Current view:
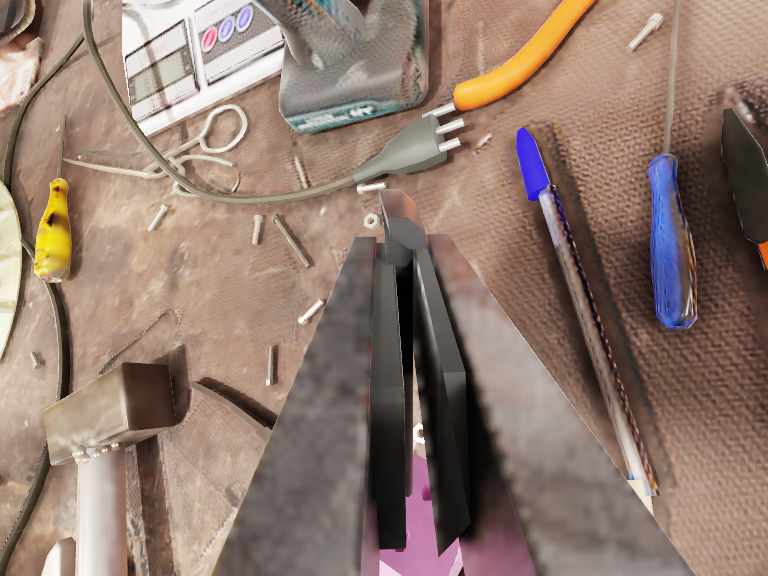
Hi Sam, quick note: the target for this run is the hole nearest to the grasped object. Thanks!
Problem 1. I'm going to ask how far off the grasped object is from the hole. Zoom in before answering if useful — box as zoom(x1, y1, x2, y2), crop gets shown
zoom(310, 386, 500, 576)
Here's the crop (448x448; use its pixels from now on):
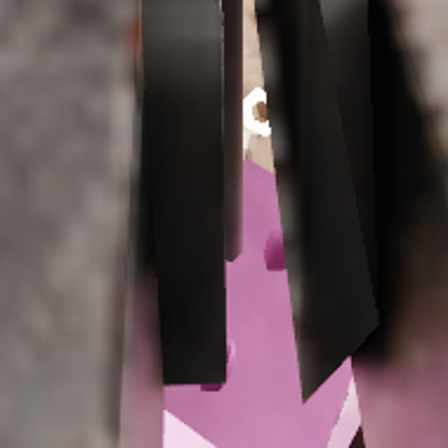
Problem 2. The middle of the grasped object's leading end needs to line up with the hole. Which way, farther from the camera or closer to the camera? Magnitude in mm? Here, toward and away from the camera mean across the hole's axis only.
closer, 0.5 mm
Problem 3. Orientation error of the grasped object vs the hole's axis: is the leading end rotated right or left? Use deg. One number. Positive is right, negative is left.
10
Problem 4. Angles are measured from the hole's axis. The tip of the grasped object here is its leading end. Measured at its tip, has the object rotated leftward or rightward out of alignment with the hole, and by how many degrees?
Rightward, 10°
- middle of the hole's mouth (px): (215, 363)
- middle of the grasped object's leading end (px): (235, 254)
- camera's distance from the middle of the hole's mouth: 11.3 cm
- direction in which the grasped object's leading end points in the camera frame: [0.06, 0.88, 0.47]
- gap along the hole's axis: 17.6 mm
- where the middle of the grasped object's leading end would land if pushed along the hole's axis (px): (212, 356)
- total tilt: 10°
